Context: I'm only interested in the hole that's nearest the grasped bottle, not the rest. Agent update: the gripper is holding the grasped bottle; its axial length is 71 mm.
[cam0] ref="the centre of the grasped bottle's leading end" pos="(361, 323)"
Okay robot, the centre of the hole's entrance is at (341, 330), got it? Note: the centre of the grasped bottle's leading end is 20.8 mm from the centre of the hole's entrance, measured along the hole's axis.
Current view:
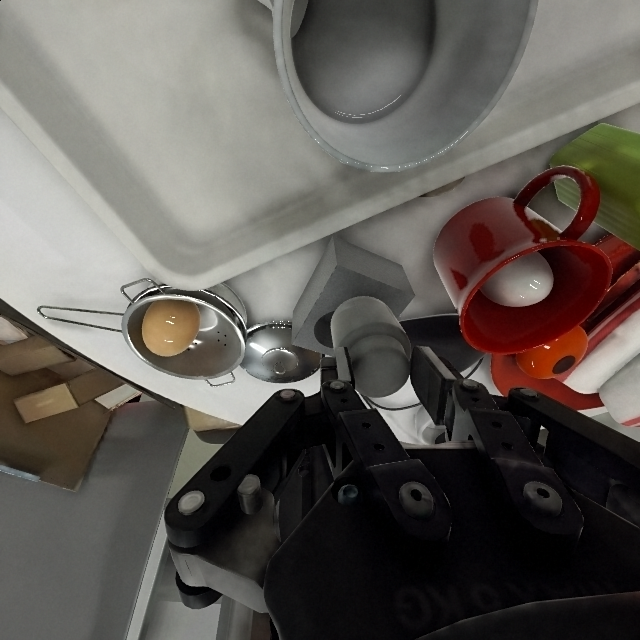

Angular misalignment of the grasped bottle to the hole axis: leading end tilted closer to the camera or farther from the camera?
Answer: farther
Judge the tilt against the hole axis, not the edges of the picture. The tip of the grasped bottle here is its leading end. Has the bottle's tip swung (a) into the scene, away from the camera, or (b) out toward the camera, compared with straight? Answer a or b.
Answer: a
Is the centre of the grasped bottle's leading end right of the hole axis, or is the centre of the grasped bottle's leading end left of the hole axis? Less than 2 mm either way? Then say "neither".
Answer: right
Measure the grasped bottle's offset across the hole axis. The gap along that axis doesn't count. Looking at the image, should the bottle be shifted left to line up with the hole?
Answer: Yes
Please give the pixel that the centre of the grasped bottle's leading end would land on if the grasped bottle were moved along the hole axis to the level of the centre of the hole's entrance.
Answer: (357, 305)
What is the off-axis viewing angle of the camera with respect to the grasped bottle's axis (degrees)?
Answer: 21.4°
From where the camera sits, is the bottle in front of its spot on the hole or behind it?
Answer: in front
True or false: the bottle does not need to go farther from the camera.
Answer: False
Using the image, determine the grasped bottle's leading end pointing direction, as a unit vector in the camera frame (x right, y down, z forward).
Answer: [-0.01, -0.33, 0.94]
